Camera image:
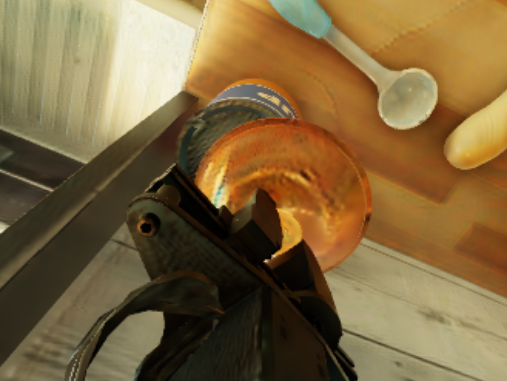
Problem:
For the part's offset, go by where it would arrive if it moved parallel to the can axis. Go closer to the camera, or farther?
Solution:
Closer.
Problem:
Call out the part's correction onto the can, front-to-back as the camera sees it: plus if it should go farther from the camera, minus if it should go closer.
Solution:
-3.2 mm
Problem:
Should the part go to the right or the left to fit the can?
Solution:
It should go to the left.
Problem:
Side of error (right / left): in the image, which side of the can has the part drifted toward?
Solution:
Right
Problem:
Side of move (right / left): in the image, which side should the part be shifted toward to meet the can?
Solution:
Left
